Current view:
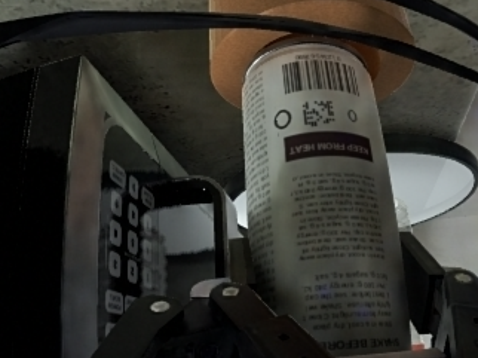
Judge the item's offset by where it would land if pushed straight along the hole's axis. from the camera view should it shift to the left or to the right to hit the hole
to the right
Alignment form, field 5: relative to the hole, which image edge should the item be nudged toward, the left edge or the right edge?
Right edge
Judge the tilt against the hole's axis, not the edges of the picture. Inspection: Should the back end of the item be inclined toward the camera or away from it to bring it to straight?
The back end should be inclined 4° away from the camera.
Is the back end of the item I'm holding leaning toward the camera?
Yes.
